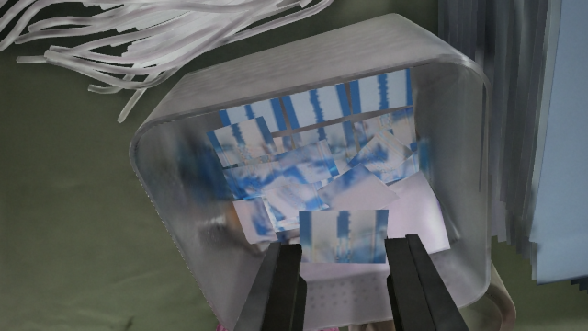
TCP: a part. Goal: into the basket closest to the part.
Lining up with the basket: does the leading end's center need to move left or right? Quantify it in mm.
5.0 mm left

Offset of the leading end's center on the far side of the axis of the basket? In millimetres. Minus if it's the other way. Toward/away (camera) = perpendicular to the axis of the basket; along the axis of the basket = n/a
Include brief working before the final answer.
Leading end at (342, 233), basket at (329, 231)
Gap along the axis ≈ 20.7 mm
Pushed straight in, it lands at (337, 197)
Its miss has a component of 32.9 px towards the camera
Scale that way ≈ 1.83 px/mm
Offset = 32.9 / 1.83 = 18.0 mm
So: -18.0

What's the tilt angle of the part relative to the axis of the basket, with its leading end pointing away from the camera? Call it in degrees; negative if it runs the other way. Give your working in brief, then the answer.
Leading end at (342, 233)
10 mm back along its center line: (344, 250)
If it were straight, that would be at (345, 254)
The difference has a component of 3.5 px towards the camera
At about 2.07 px/mm, that's 3.5 / 2.07 = 1.7 mm
Its rear end leans asin(1.7 / 10) = 10° that way, so its leading end points away from the camera
So: 10

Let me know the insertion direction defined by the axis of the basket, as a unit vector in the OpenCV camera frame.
[0.00, -0.57, 0.82]

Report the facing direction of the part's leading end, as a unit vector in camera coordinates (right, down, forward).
[0.02, -0.43, 0.90]

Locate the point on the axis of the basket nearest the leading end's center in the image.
(332, 268)

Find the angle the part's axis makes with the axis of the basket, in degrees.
10
